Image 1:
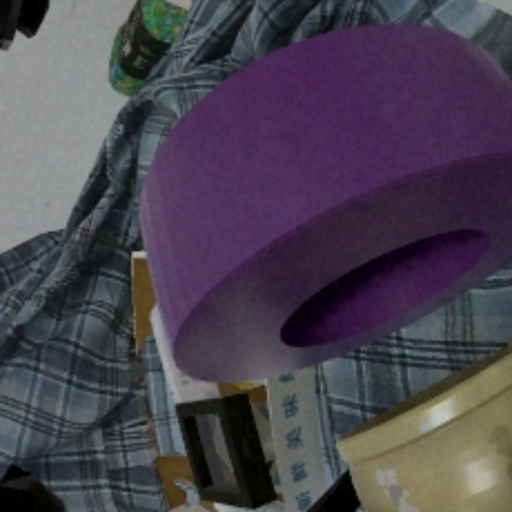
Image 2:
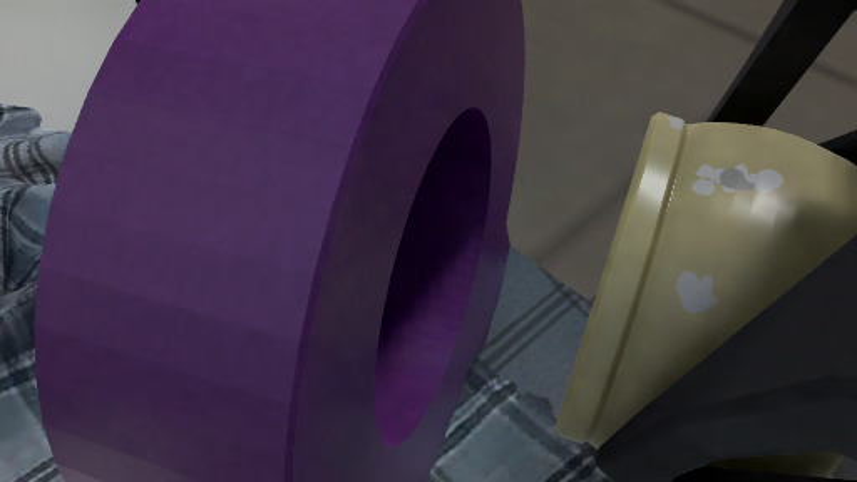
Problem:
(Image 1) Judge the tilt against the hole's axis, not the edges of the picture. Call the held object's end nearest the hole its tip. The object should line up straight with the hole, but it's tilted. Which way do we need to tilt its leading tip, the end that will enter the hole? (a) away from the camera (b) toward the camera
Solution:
a
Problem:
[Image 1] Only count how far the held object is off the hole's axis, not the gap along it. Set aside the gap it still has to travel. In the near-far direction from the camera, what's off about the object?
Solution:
It's too near the camera.
